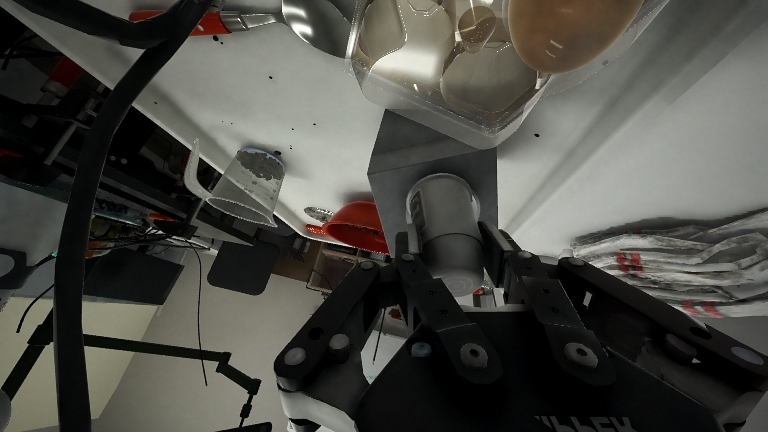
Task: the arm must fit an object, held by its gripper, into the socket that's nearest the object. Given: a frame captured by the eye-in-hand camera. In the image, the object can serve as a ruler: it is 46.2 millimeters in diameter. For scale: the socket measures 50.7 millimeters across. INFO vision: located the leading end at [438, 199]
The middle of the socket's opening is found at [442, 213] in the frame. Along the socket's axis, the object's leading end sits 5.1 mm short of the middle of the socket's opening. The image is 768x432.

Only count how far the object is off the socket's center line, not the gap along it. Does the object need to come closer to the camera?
No.

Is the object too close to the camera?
Yes.
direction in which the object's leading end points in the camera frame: [0.01, -0.67, 0.74]

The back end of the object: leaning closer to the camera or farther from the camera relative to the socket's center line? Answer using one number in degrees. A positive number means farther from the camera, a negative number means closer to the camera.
+10
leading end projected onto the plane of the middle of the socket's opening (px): [437, 196]
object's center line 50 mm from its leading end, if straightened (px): [450, 242]
